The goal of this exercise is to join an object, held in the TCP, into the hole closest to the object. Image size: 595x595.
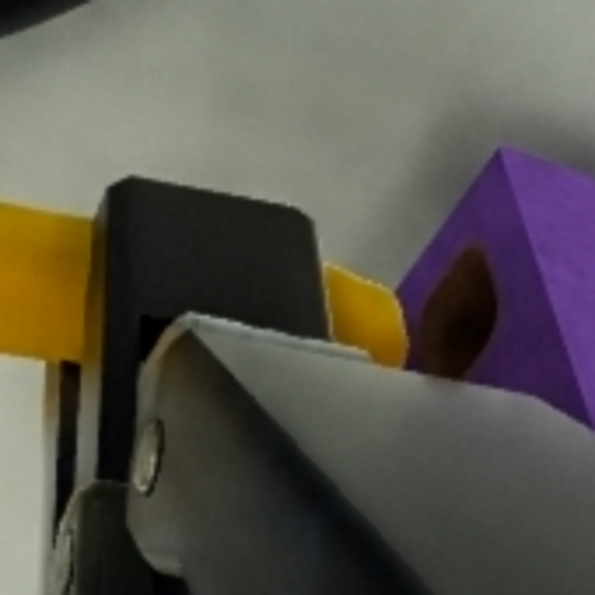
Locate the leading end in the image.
(393, 353)
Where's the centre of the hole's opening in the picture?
(456, 320)
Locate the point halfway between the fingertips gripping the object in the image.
(183, 268)
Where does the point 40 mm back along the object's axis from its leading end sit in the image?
(13, 278)
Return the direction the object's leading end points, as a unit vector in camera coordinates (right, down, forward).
[0.91, 0.27, 0.33]
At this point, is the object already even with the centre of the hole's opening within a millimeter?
No
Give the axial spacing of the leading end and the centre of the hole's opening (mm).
10 mm
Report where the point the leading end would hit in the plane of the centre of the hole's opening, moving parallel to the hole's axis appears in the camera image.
(475, 376)
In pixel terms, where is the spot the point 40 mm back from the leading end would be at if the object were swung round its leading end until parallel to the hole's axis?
(29, 249)
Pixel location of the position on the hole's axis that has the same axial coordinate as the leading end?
(377, 296)
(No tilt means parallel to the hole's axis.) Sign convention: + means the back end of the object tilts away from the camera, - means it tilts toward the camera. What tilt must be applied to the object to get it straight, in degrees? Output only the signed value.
-4.6
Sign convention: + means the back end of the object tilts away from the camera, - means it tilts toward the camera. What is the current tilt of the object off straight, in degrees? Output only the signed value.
+4.6
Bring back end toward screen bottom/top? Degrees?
Toward screen top, 4.4°
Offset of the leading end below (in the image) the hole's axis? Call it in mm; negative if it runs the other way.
+5
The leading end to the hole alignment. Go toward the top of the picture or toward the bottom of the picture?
Up
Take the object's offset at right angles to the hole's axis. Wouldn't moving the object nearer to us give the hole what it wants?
No
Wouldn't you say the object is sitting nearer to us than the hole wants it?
Yes
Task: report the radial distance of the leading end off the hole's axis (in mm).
9 mm
